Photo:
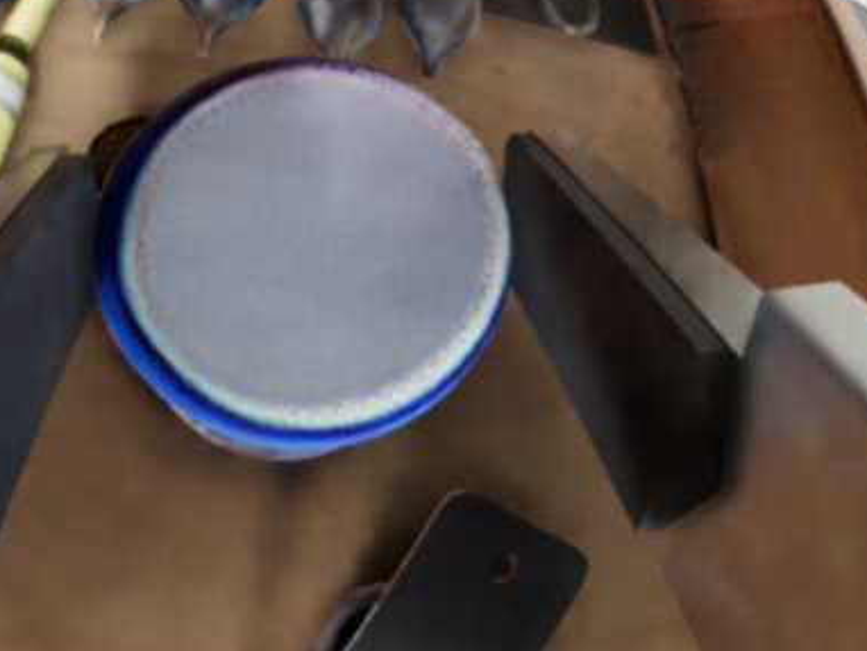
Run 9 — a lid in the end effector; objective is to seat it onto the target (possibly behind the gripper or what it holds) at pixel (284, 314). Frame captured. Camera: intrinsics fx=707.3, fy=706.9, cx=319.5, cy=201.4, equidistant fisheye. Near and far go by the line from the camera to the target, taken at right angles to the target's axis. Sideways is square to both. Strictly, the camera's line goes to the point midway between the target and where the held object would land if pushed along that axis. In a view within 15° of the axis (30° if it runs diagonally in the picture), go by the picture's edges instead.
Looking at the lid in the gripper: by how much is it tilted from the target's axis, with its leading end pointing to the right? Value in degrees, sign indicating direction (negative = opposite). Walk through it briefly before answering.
Leading end at (302, 245)
10 mm back along its center line: (300, 204)
If it were straight, that would be at (318, 205)
The difference has a component of 16.7 px to the left
At about 9.93 px/mm, that's 16.7 / 9.93 = 1.7 mm
Its back end leans asin(1.7 / 10) = 10° that way, so its leading end points to the right
=> 10
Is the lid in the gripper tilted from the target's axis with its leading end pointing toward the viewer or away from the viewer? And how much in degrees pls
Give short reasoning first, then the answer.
Leading end at (302, 245)
10 mm back along its center line: (300, 204)
If it were straight, that would be at (318, 205)
The difference has a component of 5.6 px toward the viewer
At about 8.65 px/mm, that's 5.6 / 8.65 = 0.6 mm
Its back end leans asin(0.6 / 10) = 3° that way, so its leading end points away from the viewer
=> Away, 3°
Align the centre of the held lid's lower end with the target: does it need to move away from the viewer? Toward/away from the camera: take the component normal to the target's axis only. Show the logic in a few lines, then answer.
Leading end at (302, 245), target at (284, 314)
Gap along the axis ≈ 31.7 mm
Pushed straight on, it lands at (268, 330)
Its miss has a component of 20.6 px toward the viewer
Scale that way ≈ 6.05 px/mm
Offset = 20.6 / 6.05 = 3.4 mm
=> Yes
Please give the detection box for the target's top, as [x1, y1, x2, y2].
[140, 188, 421, 456]
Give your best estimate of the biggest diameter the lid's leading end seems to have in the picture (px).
399 px
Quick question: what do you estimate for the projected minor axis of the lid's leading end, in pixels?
364 px
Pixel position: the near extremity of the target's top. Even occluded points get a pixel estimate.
(229, 445)
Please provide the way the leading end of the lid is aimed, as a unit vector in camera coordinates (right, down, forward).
[-0.01, 0.47, 0.88]
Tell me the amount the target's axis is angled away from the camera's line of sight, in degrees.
21°
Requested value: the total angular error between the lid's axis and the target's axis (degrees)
10°
